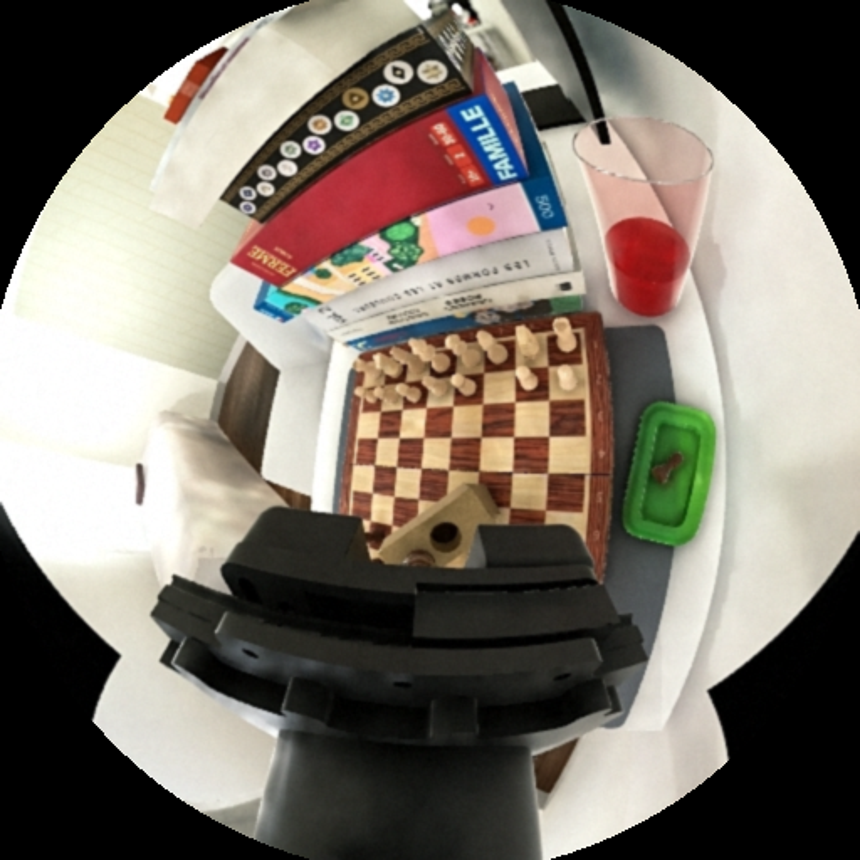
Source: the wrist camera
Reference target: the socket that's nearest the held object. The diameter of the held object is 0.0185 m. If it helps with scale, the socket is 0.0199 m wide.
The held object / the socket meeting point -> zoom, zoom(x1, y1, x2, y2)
zoom(350, 490, 520, 660)
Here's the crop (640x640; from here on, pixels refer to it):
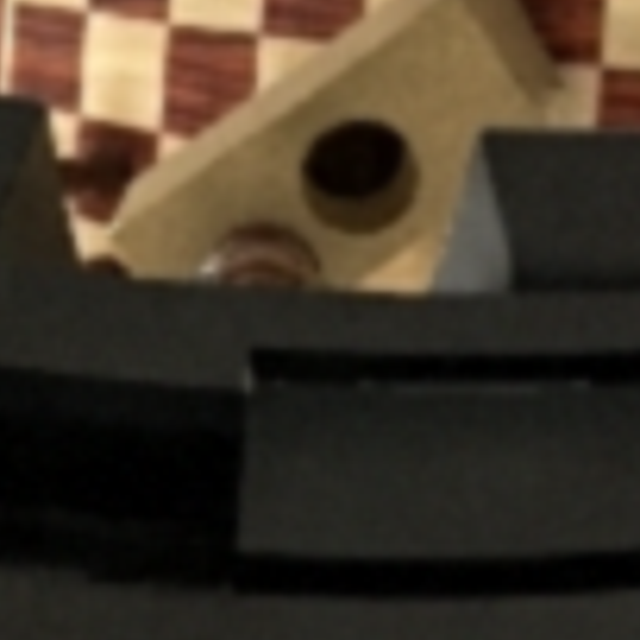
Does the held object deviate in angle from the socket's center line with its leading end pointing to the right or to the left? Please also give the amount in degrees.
Hard to tell from this view: probably between 36° left and 15° right. A closer look or another angle would help.
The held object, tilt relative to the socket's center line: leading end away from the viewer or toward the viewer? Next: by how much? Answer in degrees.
Can't tell exactly from this view: probably between 14° toward and 37° away. I'd look again from closer, or from another side.
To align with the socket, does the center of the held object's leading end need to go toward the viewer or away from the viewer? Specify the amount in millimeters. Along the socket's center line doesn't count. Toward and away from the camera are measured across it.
Toward, 10.8 mm
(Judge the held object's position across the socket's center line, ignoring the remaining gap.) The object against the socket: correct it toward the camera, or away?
toward the camera
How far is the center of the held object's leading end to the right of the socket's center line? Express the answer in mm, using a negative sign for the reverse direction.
-17.2
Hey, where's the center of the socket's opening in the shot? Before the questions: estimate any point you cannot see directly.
[359, 178]
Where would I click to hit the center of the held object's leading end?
[262, 275]
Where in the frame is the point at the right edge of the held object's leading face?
[321, 269]
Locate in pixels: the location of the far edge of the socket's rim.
[365, 235]
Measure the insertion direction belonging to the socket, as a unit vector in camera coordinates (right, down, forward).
[-0.02, 0.10, 1.00]
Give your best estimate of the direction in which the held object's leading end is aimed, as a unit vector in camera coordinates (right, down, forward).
[-0.01, 0.11, 0.99]
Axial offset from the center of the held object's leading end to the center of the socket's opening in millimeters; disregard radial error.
Hard to tell at this size: about 0 to 21 mm. A closer look would help.
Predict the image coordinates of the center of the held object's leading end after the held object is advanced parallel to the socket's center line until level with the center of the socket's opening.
[263, 251]
